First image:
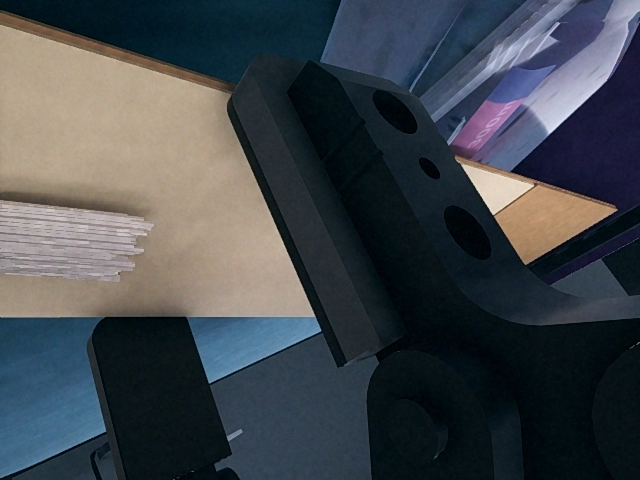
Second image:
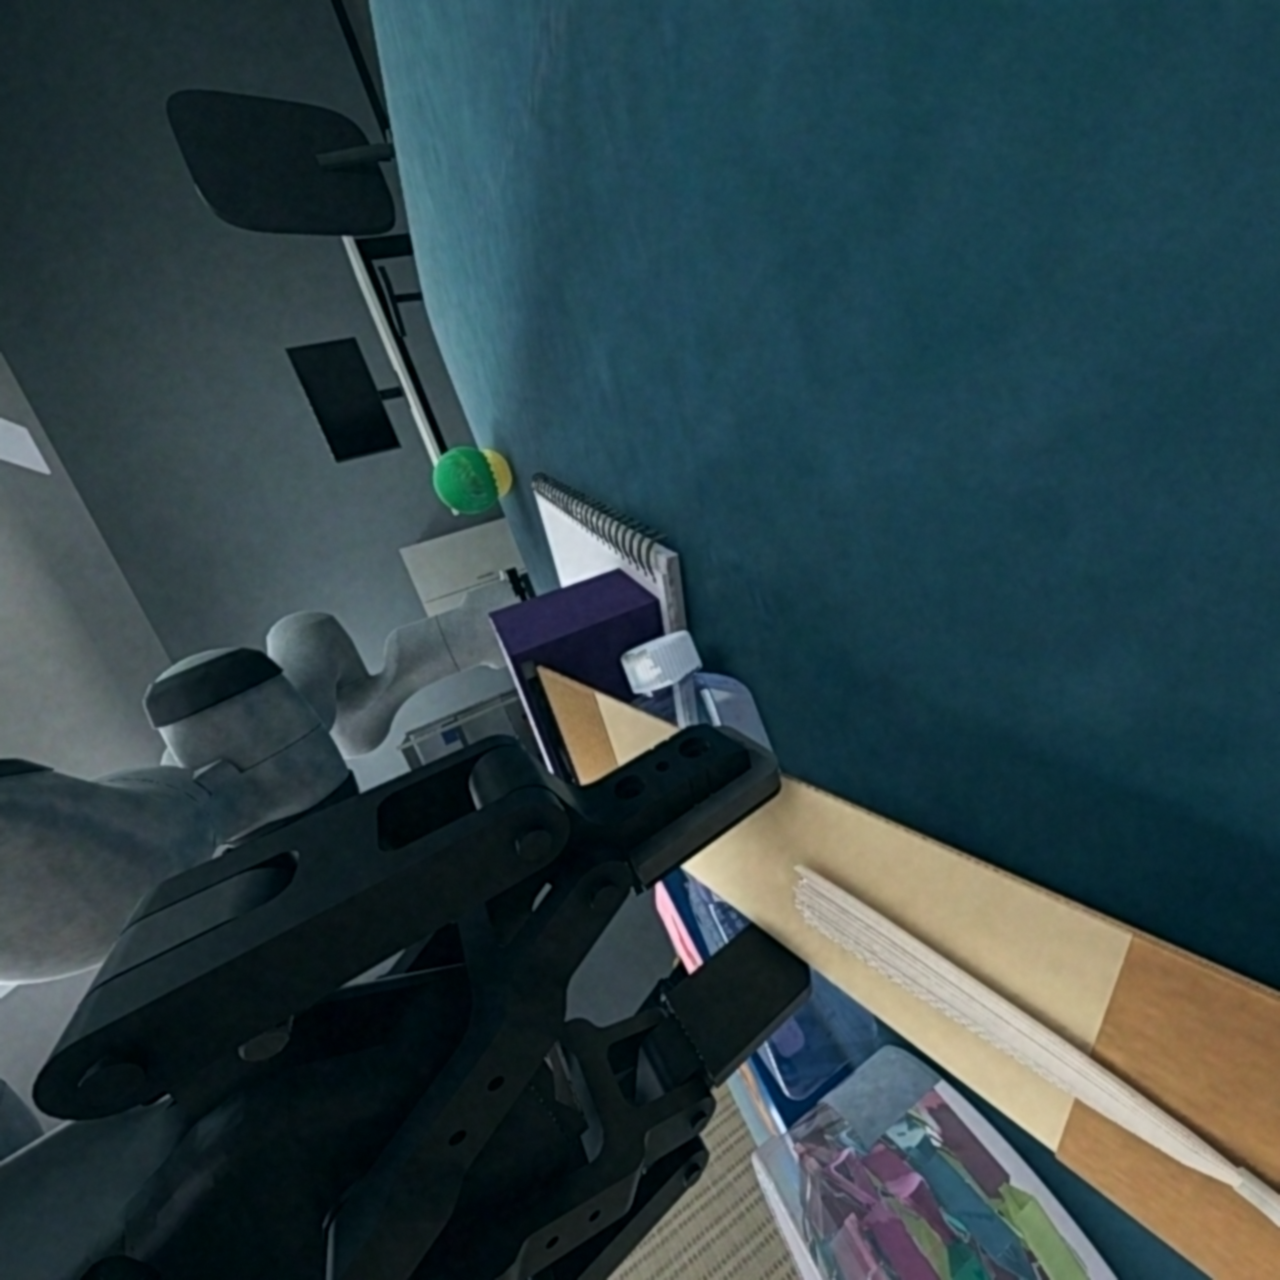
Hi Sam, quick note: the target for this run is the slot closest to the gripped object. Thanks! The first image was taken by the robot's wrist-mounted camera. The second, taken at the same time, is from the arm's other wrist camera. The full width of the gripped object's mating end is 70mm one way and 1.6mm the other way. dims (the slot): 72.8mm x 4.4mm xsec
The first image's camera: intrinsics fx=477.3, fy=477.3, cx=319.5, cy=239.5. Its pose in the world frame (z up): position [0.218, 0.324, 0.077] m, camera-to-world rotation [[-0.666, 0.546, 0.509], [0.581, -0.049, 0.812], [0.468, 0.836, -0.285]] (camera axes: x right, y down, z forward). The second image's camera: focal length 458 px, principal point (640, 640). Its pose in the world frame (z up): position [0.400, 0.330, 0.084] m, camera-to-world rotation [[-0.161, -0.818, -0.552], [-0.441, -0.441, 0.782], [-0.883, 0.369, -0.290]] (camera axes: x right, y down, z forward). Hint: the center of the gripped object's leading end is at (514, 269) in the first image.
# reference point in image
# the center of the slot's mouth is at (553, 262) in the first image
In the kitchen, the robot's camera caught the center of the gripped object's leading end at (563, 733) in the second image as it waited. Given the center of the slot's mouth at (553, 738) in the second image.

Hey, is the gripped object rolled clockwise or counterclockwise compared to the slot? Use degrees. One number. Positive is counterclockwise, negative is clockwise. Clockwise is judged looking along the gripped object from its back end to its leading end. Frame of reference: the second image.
-1
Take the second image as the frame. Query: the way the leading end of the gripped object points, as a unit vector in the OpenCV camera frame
[-0.64, -0.18, 0.75]
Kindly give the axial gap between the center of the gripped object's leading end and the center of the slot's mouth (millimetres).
10.3 mm
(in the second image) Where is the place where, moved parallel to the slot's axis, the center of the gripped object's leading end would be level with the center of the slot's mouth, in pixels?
(556, 720)
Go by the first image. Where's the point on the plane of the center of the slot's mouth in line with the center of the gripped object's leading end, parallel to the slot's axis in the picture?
(521, 266)
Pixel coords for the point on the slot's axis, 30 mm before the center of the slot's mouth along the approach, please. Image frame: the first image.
(533, 271)
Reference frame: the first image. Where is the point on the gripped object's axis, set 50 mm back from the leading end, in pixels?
(408, 257)
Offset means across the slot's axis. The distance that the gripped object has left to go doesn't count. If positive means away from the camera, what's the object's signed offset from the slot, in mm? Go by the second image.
-8.9 mm
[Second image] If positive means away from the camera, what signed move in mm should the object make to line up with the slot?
+8.9 mm
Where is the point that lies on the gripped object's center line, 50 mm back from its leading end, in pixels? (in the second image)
(634, 780)
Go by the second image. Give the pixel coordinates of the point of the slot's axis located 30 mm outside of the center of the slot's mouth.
(575, 782)
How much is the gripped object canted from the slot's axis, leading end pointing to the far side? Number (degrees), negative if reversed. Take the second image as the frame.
8
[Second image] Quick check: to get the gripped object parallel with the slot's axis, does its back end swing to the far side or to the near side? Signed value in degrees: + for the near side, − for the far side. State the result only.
-8
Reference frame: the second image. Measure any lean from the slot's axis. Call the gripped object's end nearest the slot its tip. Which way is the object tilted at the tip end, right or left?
Left
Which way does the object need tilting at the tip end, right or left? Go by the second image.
Right
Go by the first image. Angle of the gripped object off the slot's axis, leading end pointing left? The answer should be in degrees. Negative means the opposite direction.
-17
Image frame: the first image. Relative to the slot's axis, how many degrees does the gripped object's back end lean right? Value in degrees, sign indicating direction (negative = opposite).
-17
